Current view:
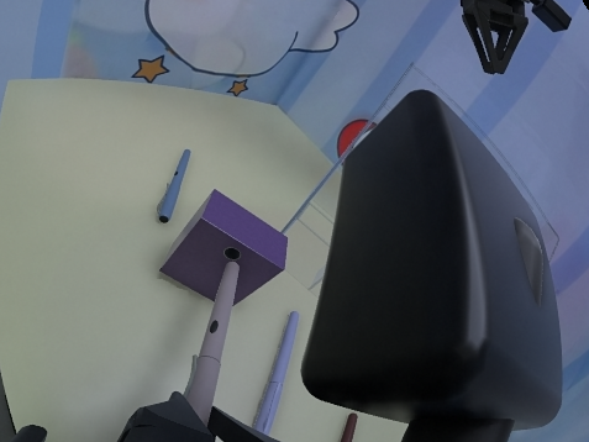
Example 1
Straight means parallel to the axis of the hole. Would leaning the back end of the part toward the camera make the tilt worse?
Yes
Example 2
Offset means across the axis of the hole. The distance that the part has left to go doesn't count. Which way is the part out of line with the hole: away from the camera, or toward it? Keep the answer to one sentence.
It is out of line away from the camera.
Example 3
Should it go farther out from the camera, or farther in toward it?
Farther in toward the camera, 3.9 mm.
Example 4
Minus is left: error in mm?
2.9 mm
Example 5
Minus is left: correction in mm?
-2.9 mm
